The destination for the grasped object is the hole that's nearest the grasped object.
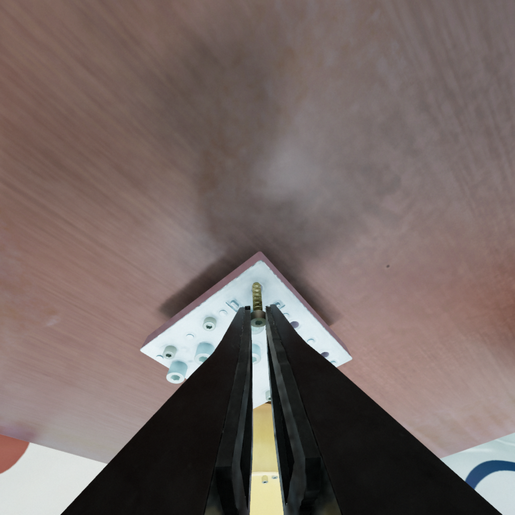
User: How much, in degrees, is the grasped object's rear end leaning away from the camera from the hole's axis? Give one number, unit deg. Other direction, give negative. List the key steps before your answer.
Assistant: If it were straight, the grasped object would be seen about 34° from end-on
It's seen about 48° from end-on
Its rear end leans 48 - 34 = 14° further from the camera, so its leading end points nearer to the camera
So: 14
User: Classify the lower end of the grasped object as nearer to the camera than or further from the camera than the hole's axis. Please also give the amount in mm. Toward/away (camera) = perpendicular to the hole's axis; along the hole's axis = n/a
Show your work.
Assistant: Leading end at (256, 284), hole at (256, 288)
Gap along the axis ≈ 4.0 mm
Pushed straight in, it lands at (256, 280)
Its miss has a component of 8.5 px nearer to the camera
Scale that way ≈ 1.41 px/mm
Offset = 8.5 / 1.41 = 6.0 mm
So: 6.0 mm nearer
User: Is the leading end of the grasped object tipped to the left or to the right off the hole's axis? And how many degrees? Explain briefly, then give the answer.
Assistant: Leading end at (256, 284)
20 mm back along its center line: (258, 314)
If it were straight, that would be at (257, 308)
The difference has a component of 0.0 px to the right
At about 2.07 px/mm, that's 0.0 / 2.07 = 0.0 mm
Its rear end leans asin(0.0 / 20) = 0° that way
So: 0 deg
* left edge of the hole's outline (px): (251, 289)
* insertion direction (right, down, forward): [-0.04, -0.45, 0.89]
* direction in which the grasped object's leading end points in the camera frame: [-0.05, -0.64, 0.77]
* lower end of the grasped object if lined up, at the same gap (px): (257, 292)
